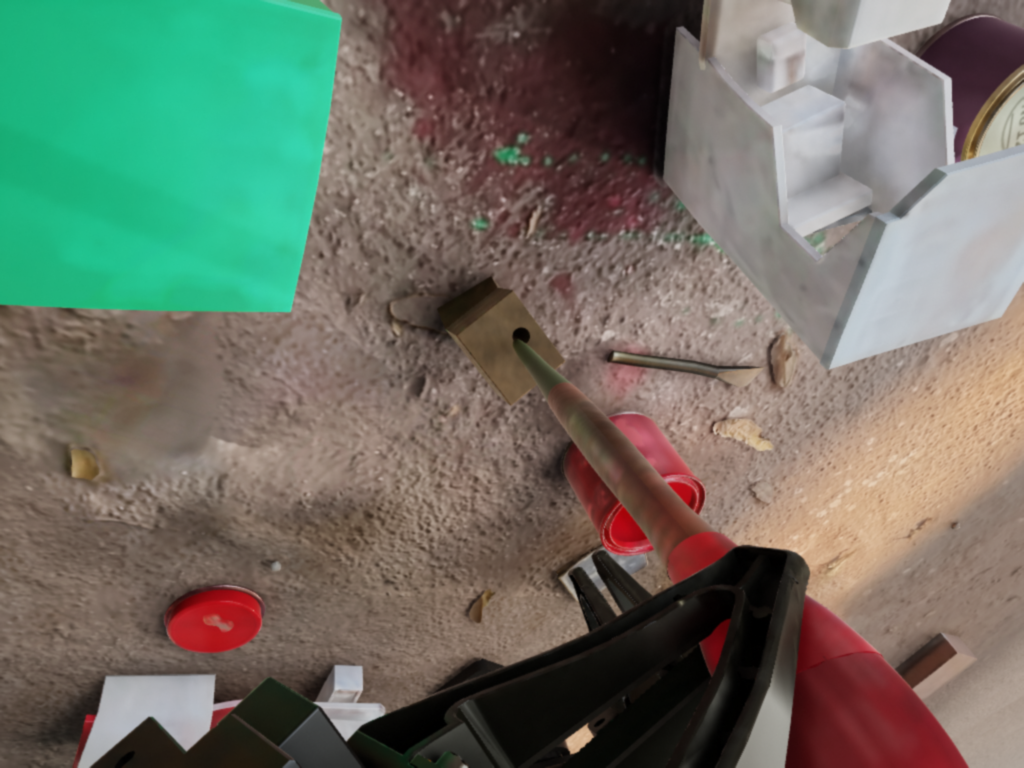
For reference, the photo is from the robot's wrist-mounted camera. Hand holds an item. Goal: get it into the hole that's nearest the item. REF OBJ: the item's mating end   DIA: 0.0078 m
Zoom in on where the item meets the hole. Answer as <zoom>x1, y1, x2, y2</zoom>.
<zoom>460, 280, 560, 380</zoom>
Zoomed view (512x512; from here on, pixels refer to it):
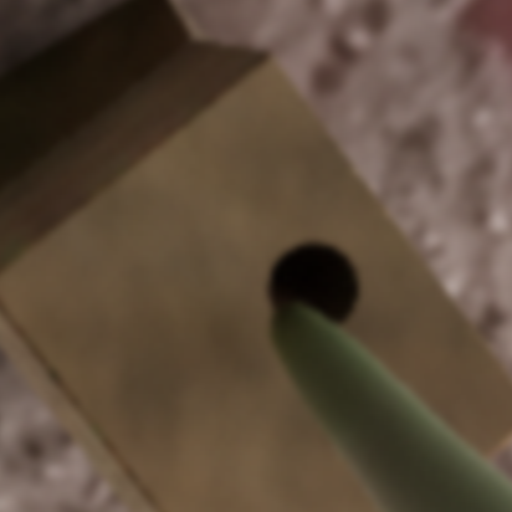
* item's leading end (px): (286, 319)
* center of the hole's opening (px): (313, 288)
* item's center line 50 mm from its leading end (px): (375, 423)
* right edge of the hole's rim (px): (358, 287)
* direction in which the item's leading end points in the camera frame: [-0.15, -0.24, 0.96]
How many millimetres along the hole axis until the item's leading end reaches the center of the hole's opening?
Hard to tell when looking along the axis: about 0 to 21 mm. A side view would settle it.
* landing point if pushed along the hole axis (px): (273, 313)
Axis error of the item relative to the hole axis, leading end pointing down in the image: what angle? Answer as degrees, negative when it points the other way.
-4.6
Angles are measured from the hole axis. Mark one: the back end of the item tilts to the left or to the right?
left
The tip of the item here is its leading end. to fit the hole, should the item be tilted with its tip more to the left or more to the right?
left
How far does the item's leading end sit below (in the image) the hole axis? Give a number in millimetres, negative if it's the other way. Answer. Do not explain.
2
